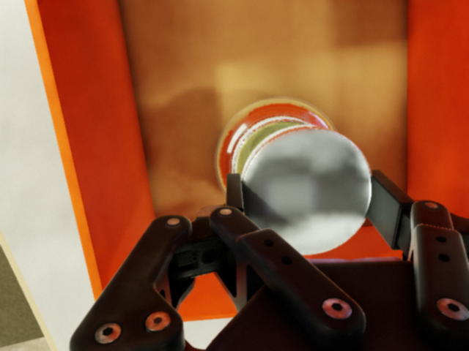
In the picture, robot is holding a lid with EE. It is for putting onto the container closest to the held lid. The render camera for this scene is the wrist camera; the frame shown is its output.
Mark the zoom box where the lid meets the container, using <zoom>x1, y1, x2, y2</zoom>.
<zoom>190, 80, 430, 320</zoom>
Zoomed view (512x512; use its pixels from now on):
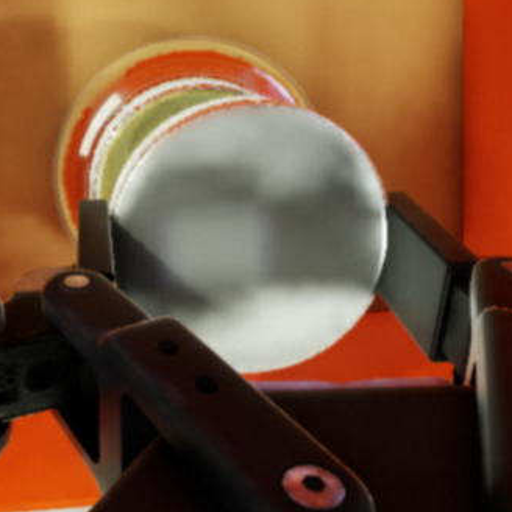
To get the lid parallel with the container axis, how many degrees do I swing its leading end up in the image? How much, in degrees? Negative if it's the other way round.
2
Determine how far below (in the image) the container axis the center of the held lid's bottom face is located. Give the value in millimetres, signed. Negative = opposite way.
4.1
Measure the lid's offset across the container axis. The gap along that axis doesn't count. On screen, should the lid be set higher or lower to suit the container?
higher
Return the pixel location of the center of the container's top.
(200, 194)
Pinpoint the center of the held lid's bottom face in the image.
(239, 229)
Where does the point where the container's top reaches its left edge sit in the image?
(91, 193)
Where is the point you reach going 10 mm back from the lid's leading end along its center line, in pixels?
(247, 238)
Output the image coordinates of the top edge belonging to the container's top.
(204, 83)
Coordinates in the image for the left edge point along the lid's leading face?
(107, 228)
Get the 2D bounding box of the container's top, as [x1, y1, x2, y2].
[92, 85, 310, 295]
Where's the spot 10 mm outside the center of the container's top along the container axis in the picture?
(205, 202)
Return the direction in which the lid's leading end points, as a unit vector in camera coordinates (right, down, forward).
[0.01, -0.19, 0.98]
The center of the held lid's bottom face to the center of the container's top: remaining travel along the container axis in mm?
Unclear from nearly end-on: roughly 5 to 25 mm. A side view would settle it.
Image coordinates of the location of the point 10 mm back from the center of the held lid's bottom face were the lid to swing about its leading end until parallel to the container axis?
(247, 240)
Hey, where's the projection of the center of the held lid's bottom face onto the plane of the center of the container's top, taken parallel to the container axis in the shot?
(225, 209)
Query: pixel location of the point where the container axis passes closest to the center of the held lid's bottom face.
(212, 212)
